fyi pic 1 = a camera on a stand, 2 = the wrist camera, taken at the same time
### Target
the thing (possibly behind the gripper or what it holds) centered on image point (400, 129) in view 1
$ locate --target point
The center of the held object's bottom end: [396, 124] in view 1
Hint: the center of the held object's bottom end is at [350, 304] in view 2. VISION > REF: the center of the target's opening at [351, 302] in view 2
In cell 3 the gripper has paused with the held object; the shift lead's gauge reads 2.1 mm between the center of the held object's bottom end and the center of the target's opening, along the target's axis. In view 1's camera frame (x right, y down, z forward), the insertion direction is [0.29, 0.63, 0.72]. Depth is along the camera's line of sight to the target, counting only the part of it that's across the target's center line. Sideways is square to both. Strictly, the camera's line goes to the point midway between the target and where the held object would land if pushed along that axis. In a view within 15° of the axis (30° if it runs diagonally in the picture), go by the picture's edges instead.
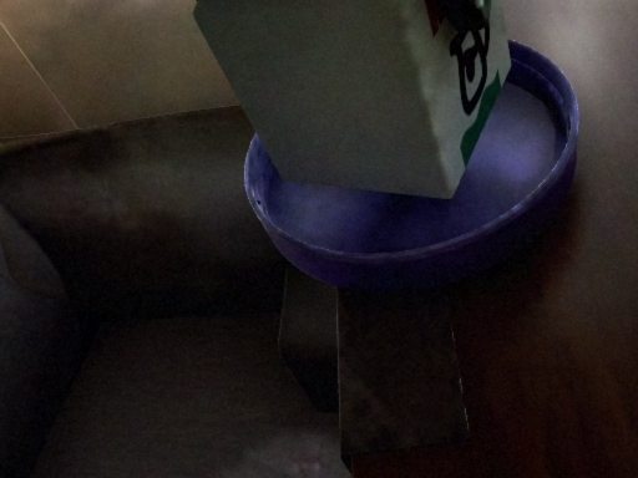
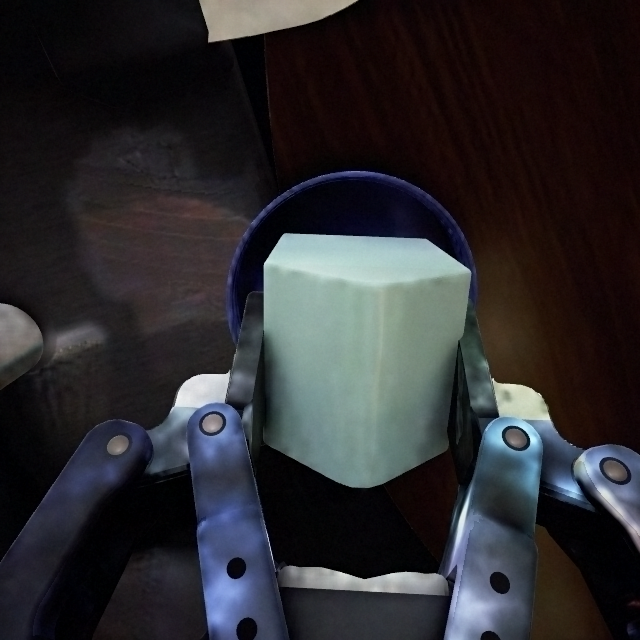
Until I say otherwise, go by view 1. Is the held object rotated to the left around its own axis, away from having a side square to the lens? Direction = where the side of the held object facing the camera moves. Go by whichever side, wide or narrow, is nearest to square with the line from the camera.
Yes

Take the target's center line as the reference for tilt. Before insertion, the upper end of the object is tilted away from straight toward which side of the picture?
Left

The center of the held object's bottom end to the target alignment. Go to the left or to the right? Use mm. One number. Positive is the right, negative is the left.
1
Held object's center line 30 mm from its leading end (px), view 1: [365, 34]
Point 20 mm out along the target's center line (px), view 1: [385, 71]
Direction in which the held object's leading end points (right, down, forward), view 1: [0.34, 0.62, 0.71]
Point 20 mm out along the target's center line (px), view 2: [357, 317]
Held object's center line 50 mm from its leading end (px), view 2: [358, 355]
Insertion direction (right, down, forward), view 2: [-0.03, -0.28, 0.96]
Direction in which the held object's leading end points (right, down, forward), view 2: [0.02, -0.30, 0.95]
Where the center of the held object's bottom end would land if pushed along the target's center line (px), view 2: [350, 303]
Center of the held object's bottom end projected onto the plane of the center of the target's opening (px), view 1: [397, 130]

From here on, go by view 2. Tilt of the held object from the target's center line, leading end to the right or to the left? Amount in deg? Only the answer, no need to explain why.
Right, 3°

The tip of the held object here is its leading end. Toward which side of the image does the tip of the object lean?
Right

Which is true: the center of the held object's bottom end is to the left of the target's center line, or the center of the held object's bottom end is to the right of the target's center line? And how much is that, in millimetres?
Left, 1 mm

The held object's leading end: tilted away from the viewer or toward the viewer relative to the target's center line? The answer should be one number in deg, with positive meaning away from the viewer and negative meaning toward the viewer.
0
